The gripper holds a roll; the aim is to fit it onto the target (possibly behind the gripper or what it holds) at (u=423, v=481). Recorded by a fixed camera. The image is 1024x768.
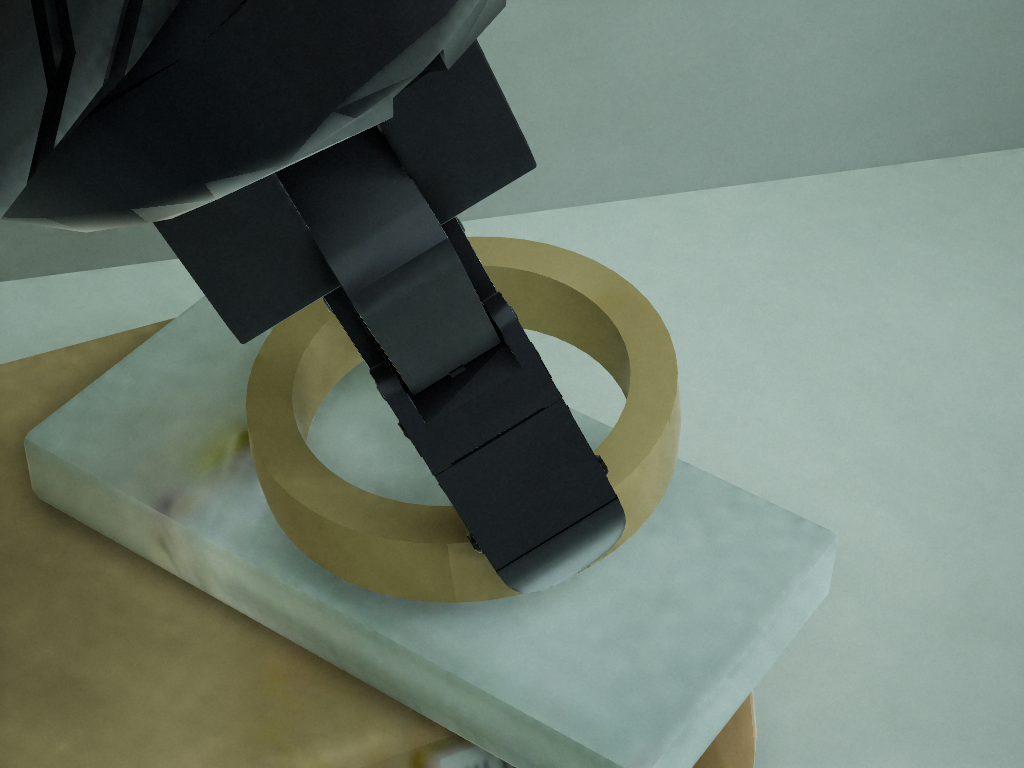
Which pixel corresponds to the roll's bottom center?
(468, 439)
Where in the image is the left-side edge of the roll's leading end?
(260, 454)
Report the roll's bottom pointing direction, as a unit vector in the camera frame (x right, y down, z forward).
[0.07, 0.71, 0.70]
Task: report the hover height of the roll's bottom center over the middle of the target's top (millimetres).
26 mm
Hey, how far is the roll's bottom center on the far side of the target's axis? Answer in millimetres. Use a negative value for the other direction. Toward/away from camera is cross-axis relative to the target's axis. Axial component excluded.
-13
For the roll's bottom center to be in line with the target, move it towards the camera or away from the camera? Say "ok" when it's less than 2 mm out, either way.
away
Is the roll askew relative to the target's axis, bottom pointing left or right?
right
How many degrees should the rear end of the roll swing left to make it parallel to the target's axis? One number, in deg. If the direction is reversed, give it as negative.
-5.6
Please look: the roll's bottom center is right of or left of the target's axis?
right
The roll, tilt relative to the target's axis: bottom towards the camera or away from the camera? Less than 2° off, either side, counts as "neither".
away
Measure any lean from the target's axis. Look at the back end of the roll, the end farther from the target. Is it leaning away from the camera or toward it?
Toward it
